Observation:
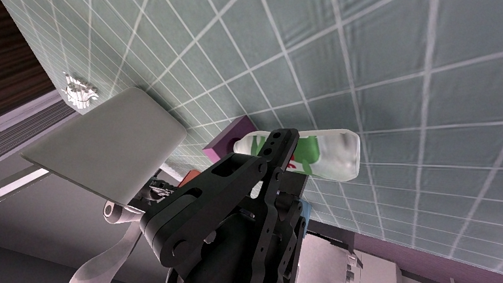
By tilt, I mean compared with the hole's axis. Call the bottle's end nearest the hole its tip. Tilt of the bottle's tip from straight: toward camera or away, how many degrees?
Toward, 7°

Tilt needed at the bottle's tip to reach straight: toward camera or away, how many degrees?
Away, 7°

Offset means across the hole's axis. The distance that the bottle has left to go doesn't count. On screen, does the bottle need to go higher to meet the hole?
No

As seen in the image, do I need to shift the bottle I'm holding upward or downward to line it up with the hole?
downward

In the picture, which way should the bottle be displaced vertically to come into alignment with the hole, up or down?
Down

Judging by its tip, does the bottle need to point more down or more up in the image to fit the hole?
down

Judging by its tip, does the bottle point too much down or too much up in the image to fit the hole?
up

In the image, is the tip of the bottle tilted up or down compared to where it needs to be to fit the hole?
up
